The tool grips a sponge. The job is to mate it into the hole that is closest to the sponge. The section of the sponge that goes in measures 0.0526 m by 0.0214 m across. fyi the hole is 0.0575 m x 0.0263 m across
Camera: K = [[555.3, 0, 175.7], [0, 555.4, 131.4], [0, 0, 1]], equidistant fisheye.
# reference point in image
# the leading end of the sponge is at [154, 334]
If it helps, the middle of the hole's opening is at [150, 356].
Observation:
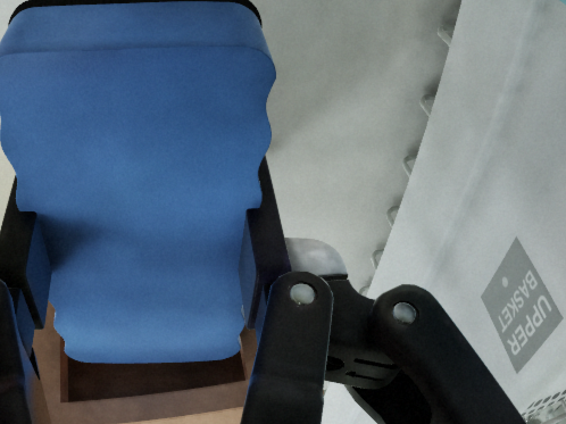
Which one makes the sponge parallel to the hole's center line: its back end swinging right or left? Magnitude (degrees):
Left, 4°

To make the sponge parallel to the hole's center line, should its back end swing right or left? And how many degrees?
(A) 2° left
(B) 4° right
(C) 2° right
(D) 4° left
D

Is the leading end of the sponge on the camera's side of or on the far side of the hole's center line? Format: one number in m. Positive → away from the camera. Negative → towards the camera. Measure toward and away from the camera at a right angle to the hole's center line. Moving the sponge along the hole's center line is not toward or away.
0.0064

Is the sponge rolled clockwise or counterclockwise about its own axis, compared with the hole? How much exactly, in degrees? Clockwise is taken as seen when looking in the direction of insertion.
Clockwise, 5°

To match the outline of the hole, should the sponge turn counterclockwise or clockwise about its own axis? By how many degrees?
Counterclockwise, 5°

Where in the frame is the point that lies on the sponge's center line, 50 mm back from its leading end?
[145, 228]

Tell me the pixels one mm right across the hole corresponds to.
3.2

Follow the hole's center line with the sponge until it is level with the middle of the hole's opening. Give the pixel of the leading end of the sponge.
[155, 337]
